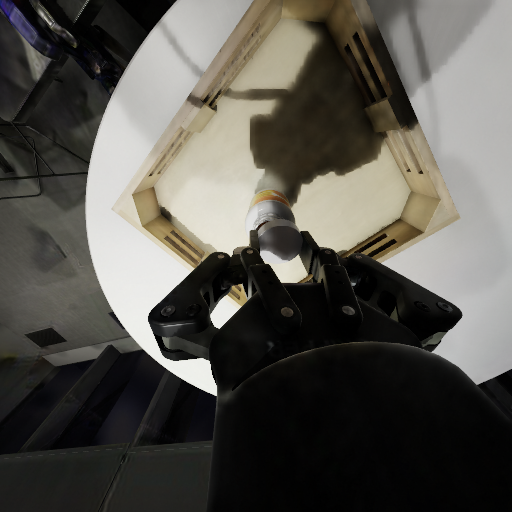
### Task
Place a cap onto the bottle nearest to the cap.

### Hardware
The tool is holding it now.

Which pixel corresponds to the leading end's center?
[277, 239]
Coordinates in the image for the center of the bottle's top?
[270, 236]
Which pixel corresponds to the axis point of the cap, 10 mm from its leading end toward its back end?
[279, 245]
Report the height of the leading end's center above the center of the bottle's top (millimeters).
16.6
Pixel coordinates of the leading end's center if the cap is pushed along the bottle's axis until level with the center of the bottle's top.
[277, 232]
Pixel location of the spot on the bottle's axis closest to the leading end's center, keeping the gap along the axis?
[270, 243]
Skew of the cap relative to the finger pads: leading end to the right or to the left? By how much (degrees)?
0 deg
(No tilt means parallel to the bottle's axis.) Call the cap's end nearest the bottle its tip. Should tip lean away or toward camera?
away
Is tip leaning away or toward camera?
toward
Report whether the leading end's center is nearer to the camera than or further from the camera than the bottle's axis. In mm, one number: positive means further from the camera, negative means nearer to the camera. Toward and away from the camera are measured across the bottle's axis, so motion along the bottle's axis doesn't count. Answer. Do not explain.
-3.8
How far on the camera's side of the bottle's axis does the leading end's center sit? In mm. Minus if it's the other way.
3.8
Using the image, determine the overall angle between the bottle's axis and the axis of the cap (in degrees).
10
